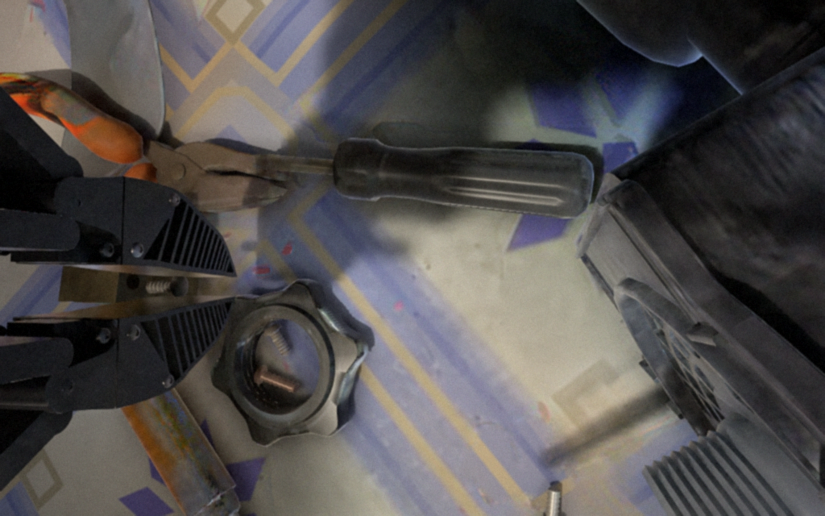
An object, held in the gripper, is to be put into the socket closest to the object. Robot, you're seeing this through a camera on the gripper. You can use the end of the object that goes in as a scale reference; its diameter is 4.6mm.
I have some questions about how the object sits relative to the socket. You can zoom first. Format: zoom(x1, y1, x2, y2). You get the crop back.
zoom(70, 210, 200, 340)
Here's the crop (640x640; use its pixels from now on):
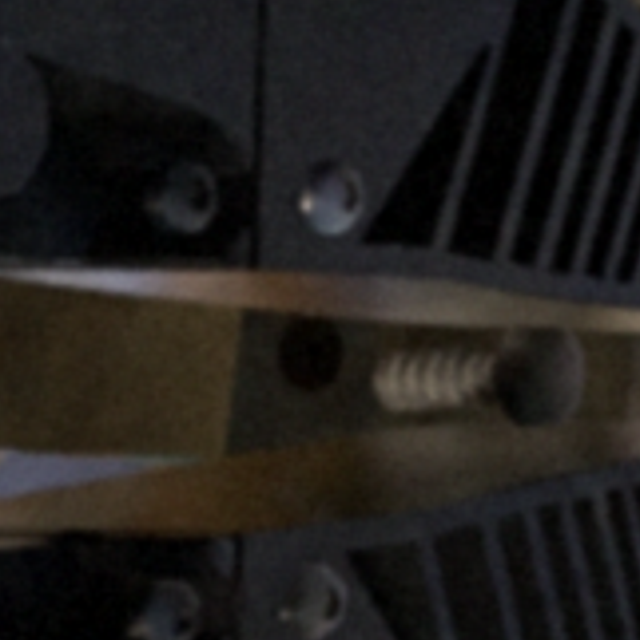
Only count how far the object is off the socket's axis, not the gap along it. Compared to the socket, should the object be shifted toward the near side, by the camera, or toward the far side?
Toward the far side, 5 mm.
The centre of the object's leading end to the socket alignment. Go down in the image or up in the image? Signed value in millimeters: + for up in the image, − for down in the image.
+2
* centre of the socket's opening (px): [311, 353]
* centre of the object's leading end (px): [374, 381]
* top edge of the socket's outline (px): [313, 313]
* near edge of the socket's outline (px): [276, 352]
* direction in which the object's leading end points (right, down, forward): [-0.98, 0.05, 0.19]
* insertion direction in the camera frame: [-0.96, 0.00, 0.29]
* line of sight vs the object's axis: 50 degrees
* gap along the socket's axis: 11 mm
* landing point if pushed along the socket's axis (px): [257, 379]
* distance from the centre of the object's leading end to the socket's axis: 5 mm
